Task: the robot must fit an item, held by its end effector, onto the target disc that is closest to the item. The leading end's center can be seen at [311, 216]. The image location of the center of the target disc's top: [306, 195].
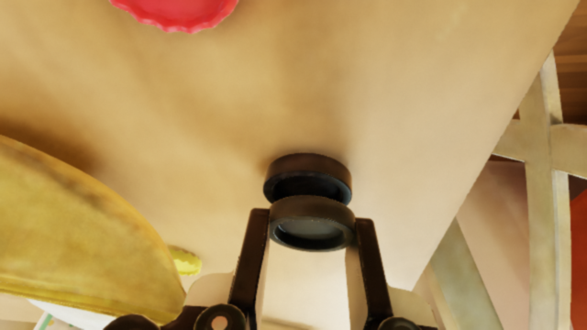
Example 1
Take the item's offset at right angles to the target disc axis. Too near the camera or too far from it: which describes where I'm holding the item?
Too far from it.
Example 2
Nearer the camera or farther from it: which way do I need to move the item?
Nearer the camera.
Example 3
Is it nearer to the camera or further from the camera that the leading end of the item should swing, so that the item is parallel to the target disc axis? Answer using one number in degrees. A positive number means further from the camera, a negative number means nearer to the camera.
1
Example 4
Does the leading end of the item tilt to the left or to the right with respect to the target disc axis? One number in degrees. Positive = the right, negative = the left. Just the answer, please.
1
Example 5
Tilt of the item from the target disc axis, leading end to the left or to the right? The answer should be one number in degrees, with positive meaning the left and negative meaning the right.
-1
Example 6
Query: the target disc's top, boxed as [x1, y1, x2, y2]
[262, 170, 351, 216]
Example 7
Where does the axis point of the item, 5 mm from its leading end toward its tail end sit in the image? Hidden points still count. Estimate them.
[310, 229]
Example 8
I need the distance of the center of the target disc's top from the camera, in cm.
11.9 cm
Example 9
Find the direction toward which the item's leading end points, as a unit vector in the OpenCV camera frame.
[0.11, -0.82, 0.57]
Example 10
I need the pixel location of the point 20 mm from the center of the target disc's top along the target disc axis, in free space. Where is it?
[302, 250]
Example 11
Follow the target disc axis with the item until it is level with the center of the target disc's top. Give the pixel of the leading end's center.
[312, 205]
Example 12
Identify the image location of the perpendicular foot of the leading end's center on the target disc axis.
[305, 207]
